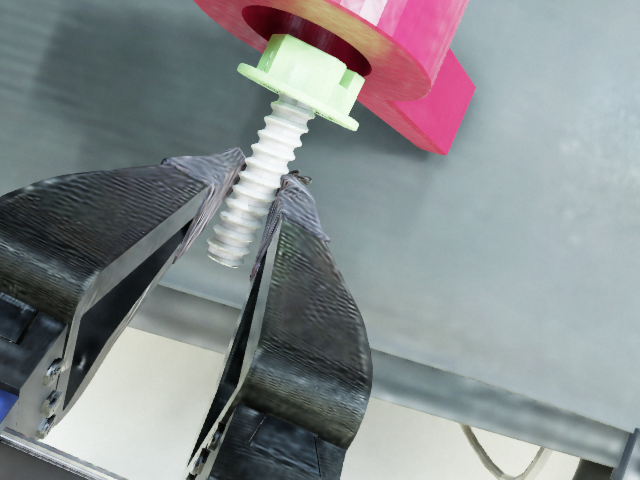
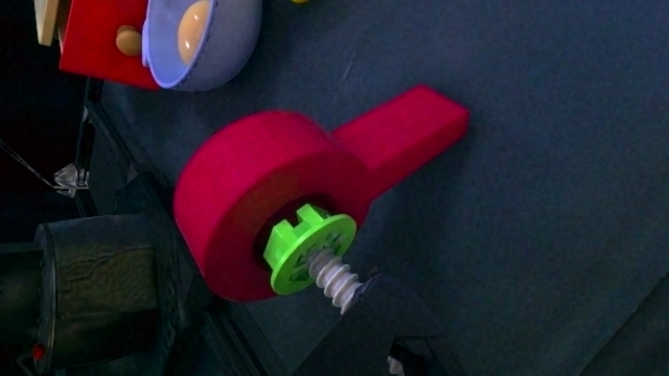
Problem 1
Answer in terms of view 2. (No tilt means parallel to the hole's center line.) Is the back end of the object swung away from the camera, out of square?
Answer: Yes
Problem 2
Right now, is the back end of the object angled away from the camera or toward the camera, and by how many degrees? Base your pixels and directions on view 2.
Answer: Away from the camera, 8 degrees
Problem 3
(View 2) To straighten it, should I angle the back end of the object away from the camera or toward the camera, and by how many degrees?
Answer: Toward the camera, 8 degrees
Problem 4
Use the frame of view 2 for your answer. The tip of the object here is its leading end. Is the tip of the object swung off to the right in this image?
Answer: No.
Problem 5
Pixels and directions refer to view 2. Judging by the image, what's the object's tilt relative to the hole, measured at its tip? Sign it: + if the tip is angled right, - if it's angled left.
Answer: -3°
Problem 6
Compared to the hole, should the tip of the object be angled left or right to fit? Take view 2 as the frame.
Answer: Right.
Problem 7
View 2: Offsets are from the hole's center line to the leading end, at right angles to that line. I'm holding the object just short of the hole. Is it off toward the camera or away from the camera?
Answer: It's off toward the camera.
